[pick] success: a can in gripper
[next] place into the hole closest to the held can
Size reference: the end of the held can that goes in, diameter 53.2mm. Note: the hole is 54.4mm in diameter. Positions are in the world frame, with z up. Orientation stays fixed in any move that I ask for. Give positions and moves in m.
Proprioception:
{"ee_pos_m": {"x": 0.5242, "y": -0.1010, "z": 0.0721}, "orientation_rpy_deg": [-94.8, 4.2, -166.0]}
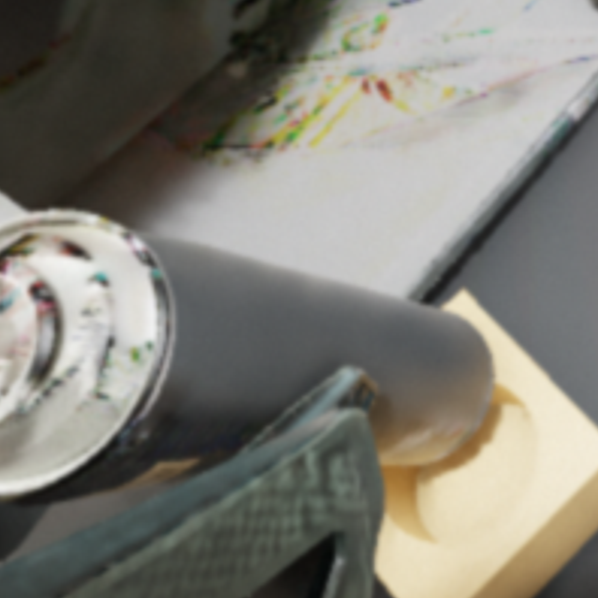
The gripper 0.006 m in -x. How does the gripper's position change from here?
{"x": -0.0060, "y": 0.0000, "z": 0.0000}
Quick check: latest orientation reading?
[-94.8, 4.2, -166.0]
